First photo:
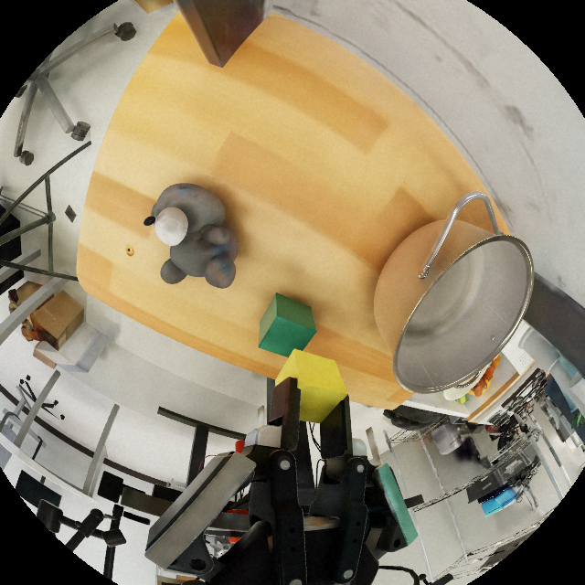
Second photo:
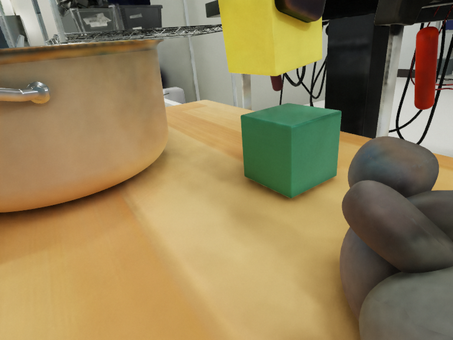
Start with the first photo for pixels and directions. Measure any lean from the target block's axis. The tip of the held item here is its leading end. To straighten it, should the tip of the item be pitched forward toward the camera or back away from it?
The tip should be pitched forward toward the camera.
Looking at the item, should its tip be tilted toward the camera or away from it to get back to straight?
toward
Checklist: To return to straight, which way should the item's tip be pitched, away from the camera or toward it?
The tip should be pitched 6° toward the camera.
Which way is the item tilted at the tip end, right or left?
Left
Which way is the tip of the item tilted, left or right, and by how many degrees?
Left, 2 degrees
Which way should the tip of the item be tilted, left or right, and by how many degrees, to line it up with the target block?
Right, 2 degrees
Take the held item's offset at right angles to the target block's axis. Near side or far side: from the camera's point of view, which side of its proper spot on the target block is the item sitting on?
Far side
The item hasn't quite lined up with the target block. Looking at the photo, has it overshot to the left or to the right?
It has overshot to the right.
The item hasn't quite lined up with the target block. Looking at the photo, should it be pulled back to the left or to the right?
It should be pulled back to the left.
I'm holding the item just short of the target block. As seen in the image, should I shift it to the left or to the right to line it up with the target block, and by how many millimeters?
To the left, 8.8 mm
